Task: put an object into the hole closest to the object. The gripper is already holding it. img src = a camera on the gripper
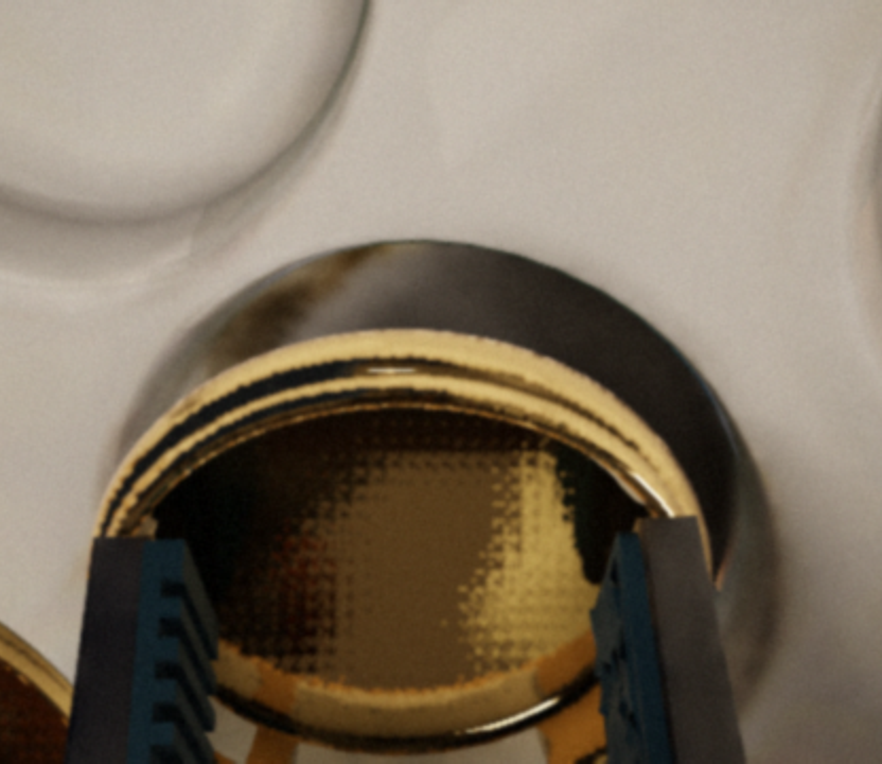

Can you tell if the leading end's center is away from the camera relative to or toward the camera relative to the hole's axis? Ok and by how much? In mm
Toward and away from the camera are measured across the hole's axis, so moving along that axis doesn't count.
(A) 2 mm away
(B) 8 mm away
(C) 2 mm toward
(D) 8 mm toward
D

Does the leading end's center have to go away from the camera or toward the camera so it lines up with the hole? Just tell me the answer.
away

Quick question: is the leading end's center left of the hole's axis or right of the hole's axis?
left

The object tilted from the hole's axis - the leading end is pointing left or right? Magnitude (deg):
15 deg left

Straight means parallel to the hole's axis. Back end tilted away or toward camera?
away

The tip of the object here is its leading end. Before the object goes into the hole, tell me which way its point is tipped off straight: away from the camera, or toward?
Toward
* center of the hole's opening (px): (428, 565)
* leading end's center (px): (399, 563)
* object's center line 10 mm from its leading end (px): (400, 630)
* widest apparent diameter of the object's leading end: 586 px
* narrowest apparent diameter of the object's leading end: 425 px
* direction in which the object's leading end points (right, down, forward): [-0.01, -0.59, 0.81]
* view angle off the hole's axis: 36 deg
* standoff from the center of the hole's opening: 12 mm
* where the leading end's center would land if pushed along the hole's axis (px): (420, 506)
